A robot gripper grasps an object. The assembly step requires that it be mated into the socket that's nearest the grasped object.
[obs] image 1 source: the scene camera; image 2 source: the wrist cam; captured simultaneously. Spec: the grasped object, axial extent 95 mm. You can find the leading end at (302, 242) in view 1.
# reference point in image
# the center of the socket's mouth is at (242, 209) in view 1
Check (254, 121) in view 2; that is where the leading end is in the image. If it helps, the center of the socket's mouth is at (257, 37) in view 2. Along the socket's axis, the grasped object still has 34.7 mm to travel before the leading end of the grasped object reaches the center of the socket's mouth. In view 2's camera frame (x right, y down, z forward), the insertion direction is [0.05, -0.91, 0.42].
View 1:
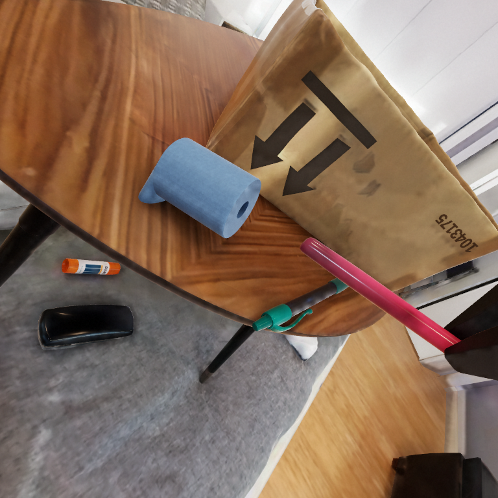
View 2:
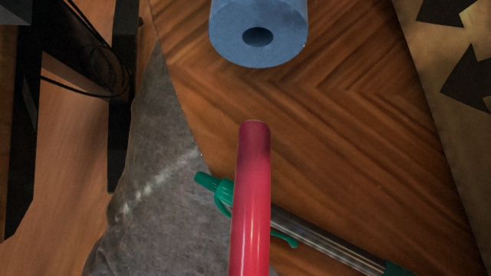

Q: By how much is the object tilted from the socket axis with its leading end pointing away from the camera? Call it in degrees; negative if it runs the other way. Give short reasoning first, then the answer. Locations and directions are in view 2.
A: If it were straight, the object would be seen about 62° from end-on
It's seen about 67° from end-on
Its rear end leans 67 - 62 = 5° away from the camera, so its leading end points towards the camera
Final answer: -5
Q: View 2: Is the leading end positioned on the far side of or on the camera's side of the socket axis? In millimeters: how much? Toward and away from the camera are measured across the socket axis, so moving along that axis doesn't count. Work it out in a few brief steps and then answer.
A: View 2: leading end at (254, 121), socket at (257, 37)
View 1: leading end at (302, 242), socket at (242, 209)
Let g be the gap along the axis, d the offset away from view 2's camera, and s the offset to the right in view 2
s ≈ 0.2 mm
In view 2 it looks 23.8 mm out along the axis: 0.73 g + 0.68 d = 23.8
In view 1 it looks -1.9 mm across the axis (down is positive): 0.79 d - 0.62 s = -1.9
Solving: g = 34.7 mm, d = -2.2 mm
Final answer: camera's side, 2.2 mm
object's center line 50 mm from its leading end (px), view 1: (390, 304)
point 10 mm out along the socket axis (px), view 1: (259, 219)
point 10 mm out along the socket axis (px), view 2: (256, 60)
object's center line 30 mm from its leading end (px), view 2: (249, 225)
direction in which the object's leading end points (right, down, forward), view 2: [0.05, -0.94, 0.34]
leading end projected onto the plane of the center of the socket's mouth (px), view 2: (258, 32)
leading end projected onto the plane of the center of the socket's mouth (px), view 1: (244, 206)
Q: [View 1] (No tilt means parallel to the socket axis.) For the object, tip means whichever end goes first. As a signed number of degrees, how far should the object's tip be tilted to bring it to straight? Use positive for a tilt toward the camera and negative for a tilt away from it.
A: -3°
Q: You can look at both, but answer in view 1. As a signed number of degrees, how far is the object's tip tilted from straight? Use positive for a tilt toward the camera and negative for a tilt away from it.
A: +3°
